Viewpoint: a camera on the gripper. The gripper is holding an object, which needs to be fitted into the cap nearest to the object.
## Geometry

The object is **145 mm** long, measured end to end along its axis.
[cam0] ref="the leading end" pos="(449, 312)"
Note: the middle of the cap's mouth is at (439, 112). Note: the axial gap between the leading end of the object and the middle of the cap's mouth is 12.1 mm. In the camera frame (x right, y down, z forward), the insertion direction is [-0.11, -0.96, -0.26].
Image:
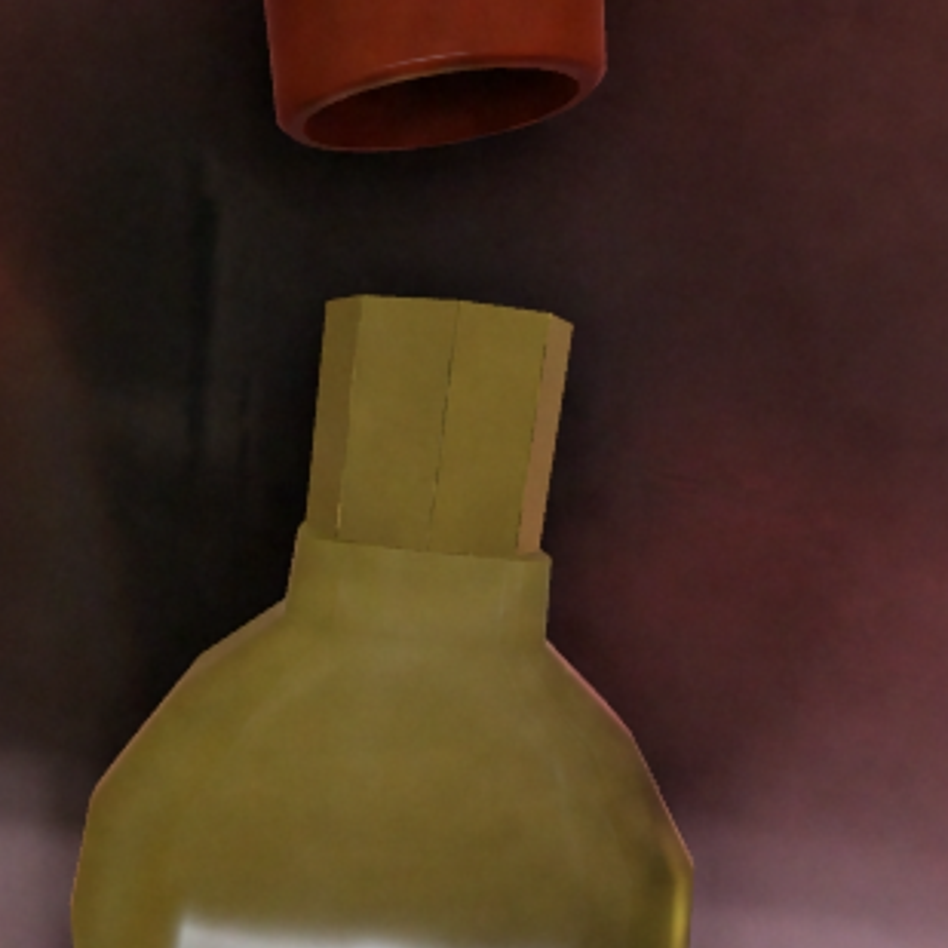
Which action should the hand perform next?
Tilt the object's back end 12° right, pivoting on its leading end. Shift the object 0.15 cm to the far side. Then guide it straight in.
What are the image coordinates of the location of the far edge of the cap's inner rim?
(441, 142)
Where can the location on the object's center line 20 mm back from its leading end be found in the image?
(411, 616)
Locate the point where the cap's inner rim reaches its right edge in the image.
(581, 90)
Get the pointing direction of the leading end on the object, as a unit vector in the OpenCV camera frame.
[0.10, -0.96, -0.26]
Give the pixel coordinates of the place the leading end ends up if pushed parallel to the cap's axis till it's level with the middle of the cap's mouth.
(434, 106)
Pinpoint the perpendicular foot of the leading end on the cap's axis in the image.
(453, 313)
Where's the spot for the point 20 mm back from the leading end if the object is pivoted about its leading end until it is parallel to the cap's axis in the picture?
(470, 616)
